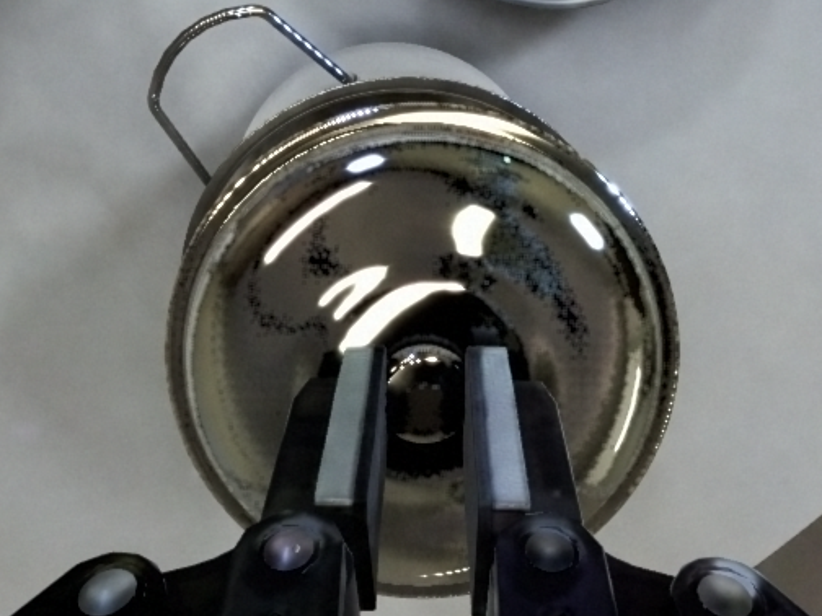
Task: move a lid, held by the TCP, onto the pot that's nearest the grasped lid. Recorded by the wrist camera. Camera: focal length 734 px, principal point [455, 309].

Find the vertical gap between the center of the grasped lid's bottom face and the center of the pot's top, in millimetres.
26.7 mm

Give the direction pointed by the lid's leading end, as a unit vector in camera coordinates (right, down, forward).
[-0.03, -0.21, 0.98]

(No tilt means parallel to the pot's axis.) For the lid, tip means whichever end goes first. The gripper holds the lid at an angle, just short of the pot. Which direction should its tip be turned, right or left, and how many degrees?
Left, 3 degrees

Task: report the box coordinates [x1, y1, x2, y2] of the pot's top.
[179, 75, 619, 471]

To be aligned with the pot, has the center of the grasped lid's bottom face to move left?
yes

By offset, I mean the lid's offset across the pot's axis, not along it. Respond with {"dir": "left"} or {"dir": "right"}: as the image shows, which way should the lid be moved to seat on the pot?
{"dir": "left"}

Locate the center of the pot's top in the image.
[408, 301]

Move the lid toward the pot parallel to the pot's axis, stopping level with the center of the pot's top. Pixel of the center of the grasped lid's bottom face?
[413, 302]

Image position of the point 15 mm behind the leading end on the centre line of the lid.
[424, 393]

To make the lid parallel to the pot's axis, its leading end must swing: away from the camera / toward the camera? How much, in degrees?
toward, 17 degrees

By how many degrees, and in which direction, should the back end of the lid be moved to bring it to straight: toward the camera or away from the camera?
17°, away from the camera

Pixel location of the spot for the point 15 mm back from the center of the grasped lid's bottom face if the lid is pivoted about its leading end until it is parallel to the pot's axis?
[433, 414]

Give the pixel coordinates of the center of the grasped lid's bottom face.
[425, 367]

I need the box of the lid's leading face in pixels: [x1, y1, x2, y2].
[165, 102, 677, 596]
